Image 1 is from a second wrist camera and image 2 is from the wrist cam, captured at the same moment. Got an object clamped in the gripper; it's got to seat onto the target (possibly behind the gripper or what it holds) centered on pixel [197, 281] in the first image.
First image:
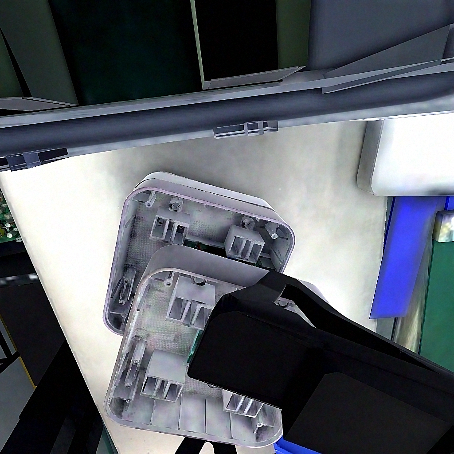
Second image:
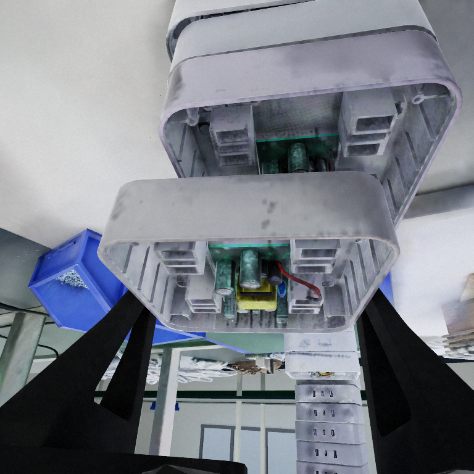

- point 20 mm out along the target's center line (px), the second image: [301, 234]
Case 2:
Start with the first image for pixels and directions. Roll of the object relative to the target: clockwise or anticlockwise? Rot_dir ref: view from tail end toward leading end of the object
clockwise
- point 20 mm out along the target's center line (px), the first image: [198, 303]
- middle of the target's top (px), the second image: [298, 192]
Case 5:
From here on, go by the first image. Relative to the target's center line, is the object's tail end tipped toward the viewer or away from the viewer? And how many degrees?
1.0 degrees toward
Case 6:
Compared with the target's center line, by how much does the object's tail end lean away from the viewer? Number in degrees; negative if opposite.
-1.0
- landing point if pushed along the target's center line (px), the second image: [251, 218]
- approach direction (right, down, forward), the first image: [-0.11, -0.35, 0.93]
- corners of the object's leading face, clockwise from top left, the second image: [103, 179], [393, 167], [341, 289], [176, 289]
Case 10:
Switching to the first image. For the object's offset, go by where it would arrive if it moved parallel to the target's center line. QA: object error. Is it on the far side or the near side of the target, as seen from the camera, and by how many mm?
Far side, 25.8 mm
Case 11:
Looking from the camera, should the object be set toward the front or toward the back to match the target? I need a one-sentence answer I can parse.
It should be set toward the front.
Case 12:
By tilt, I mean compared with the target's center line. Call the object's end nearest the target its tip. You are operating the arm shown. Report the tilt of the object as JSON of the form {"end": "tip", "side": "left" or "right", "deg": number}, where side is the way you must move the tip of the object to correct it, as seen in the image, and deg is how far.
{"end": "tip", "side": "left", "deg": 2.6}
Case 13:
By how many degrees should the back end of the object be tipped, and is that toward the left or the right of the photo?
2.6°, toward the right.
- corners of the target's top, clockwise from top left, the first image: [126, 179], [303, 226], [249, 355], [98, 333]
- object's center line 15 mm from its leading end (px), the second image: [250, 279]
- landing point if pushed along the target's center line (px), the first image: [216, 316]
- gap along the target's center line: 15.7 mm
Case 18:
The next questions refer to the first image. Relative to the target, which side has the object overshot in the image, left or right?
Right
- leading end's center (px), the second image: [251, 247]
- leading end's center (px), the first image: [218, 335]
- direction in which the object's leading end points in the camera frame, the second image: [0.04, -0.85, 0.53]
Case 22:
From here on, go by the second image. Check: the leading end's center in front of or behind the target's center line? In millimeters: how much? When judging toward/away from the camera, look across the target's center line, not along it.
18.2 mm behind
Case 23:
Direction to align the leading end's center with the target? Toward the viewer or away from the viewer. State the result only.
toward
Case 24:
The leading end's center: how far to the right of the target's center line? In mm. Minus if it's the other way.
-20.6
